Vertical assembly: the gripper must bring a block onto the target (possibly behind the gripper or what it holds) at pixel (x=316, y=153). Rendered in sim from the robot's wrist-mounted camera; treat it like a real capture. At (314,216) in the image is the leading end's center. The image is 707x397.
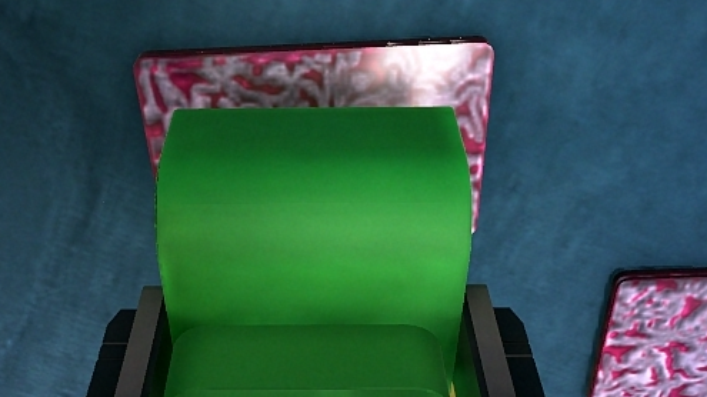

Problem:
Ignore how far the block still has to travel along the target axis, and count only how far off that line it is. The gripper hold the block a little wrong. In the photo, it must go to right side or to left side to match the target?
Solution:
Right side
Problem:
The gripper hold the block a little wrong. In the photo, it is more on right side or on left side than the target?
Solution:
Left side
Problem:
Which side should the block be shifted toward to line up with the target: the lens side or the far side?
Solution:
the lens side
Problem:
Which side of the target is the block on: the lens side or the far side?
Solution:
the far side
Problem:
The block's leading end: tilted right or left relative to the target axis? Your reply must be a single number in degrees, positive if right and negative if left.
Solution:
0.4
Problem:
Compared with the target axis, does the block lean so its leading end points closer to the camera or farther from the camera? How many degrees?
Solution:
0.9 degrees closer
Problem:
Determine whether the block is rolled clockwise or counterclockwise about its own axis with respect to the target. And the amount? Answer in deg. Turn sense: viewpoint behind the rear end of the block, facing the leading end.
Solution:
1.6 degrees clockwise
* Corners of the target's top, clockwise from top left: (130,56), (497,41), (476,237), (166,247)
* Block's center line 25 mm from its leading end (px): (314,282)
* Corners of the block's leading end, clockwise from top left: (172,107), (454,104), (432,307), (199,308)
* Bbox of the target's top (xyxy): [130, 41, 497, 247]
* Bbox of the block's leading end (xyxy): [172, 104, 454, 308]
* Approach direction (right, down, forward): [0.01, -0.60, 0.80]
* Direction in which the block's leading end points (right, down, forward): [0.01, -0.61, 0.79]
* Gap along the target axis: 19.3 mm
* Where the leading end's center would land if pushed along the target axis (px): (314,175)
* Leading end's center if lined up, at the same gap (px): (317,194)
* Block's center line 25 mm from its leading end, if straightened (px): (314,281)
